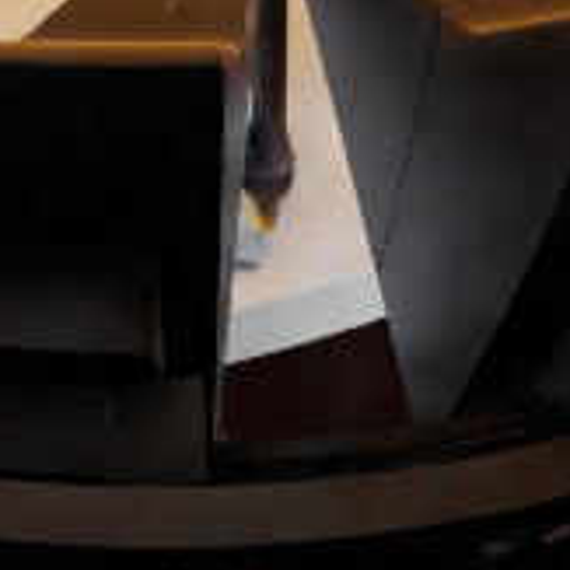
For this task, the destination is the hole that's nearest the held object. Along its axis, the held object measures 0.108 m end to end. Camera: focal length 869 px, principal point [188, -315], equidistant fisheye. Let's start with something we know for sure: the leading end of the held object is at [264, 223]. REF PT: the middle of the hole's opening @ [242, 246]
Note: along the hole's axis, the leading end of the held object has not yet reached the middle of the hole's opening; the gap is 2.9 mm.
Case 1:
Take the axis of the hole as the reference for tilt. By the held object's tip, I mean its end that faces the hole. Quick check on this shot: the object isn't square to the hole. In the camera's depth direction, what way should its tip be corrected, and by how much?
Away from the camera, 20.8°
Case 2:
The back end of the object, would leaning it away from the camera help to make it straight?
No
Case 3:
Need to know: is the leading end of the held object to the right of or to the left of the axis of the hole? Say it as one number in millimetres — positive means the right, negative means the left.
+3.5
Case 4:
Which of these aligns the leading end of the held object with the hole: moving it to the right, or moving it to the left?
left
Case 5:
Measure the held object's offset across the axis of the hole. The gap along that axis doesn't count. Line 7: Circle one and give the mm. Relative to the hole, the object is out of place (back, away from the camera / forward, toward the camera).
Back, away from the camera, 3.2 mm
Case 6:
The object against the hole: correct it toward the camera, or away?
toward the camera
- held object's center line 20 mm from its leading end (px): [268, 138]
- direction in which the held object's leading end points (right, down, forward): [0.02, 0.98, 0.21]
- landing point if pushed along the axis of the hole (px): [264, 229]
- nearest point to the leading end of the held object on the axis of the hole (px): [242, 240]
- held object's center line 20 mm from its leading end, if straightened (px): [267, 175]
